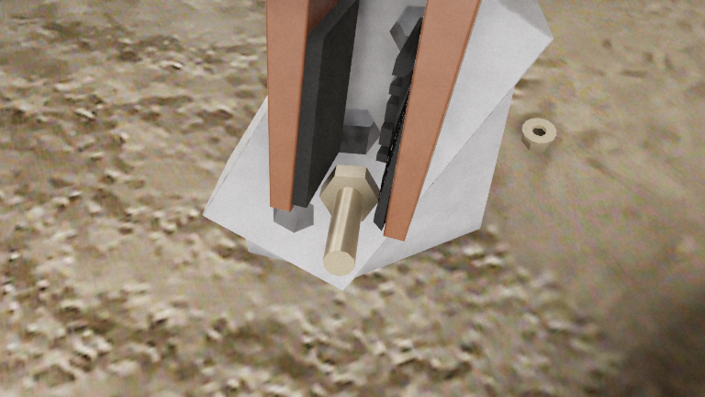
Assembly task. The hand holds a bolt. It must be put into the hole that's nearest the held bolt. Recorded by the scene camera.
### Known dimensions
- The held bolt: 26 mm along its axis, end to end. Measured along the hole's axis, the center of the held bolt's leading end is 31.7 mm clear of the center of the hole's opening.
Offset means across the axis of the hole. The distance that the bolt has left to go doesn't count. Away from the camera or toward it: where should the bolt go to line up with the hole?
Away from it
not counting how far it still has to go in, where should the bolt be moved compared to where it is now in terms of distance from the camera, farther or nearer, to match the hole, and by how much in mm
farther, 3.5 mm
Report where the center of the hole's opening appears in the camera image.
[352, 131]
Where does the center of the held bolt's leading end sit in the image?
[350, 187]
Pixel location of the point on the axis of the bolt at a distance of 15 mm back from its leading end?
[344, 228]
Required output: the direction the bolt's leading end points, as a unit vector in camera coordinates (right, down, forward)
[0.08, -0.54, 0.84]
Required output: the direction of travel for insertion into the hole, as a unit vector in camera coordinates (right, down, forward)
[0.09, -0.54, 0.84]
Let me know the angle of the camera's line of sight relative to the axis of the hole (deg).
28
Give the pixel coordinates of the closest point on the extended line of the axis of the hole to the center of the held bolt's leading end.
[338, 199]
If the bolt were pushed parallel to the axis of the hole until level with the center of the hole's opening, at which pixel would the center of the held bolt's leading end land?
[362, 120]
